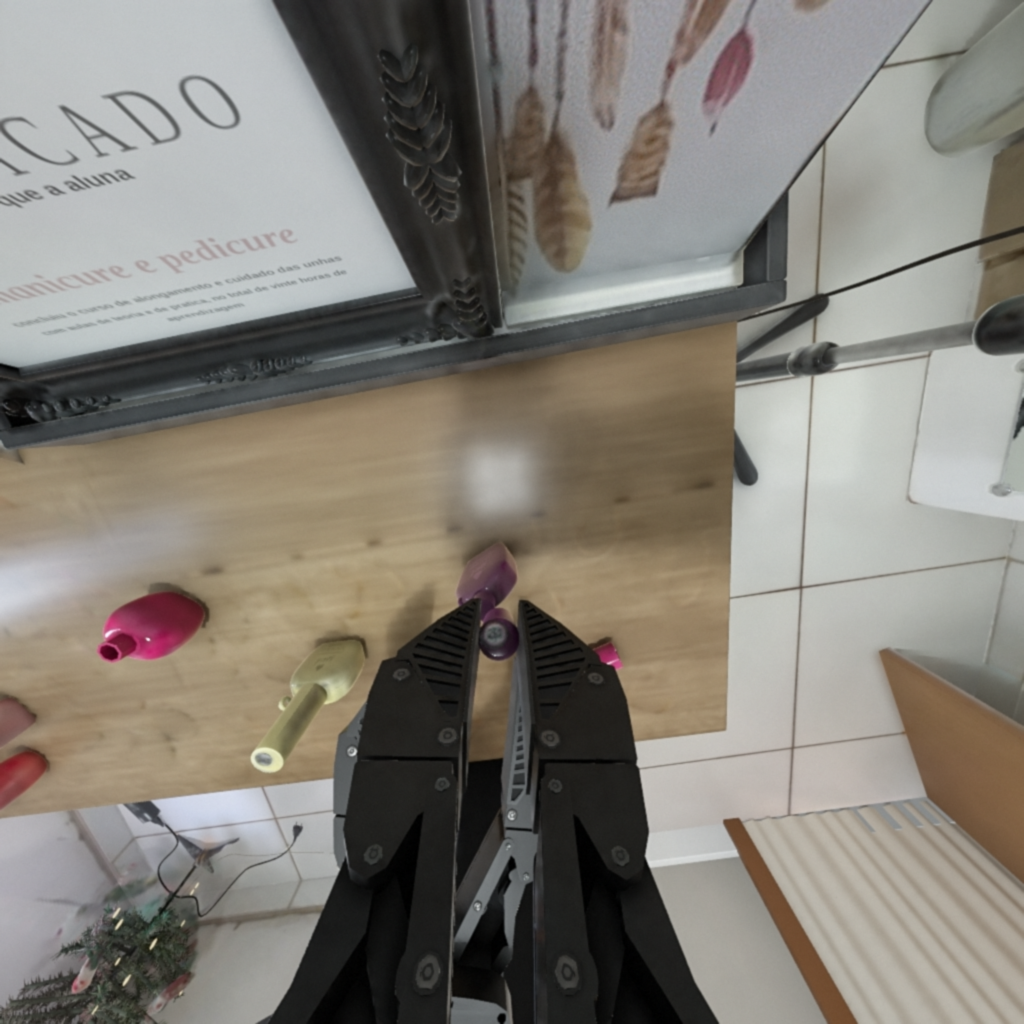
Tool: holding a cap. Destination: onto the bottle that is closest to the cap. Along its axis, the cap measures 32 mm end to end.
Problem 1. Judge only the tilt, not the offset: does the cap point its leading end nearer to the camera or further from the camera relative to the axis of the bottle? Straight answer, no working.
further
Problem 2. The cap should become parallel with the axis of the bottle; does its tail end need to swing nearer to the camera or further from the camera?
further
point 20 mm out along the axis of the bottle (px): (480, 633)
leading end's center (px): (498, 622)
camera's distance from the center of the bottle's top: 18.6 cm
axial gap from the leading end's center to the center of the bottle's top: 4.1 mm
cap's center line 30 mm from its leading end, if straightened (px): (497, 663)
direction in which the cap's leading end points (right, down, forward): [-0.04, 0.08, 1.00]
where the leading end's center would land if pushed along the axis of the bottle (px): (498, 618)
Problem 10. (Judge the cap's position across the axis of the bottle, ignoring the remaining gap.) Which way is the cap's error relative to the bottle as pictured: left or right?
Right
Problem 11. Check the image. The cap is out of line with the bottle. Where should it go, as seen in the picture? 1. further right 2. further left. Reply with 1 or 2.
2
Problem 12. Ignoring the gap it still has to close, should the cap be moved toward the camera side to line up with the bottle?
Yes
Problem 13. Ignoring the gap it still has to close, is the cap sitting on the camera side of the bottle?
No
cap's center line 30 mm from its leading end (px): (498, 639)
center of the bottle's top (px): (483, 609)
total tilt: 20 degrees
